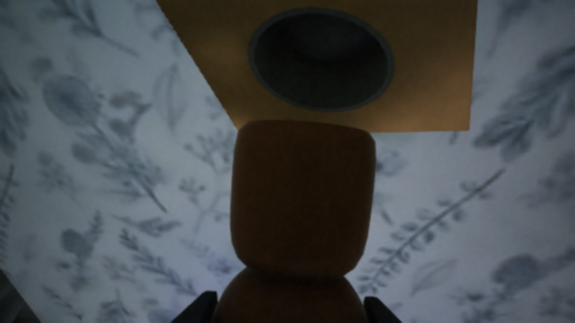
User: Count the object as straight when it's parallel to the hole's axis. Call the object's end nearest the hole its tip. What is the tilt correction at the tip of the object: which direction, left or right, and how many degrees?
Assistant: Right, 6.0°

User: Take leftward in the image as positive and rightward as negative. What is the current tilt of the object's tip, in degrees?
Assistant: 6.0°

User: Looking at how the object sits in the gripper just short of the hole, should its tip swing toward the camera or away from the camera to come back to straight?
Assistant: Its tip should swing 27.9° away from the camera.

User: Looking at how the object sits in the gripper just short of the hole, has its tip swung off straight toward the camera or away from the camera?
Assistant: Its tip has swung 27.9° toward the camera.
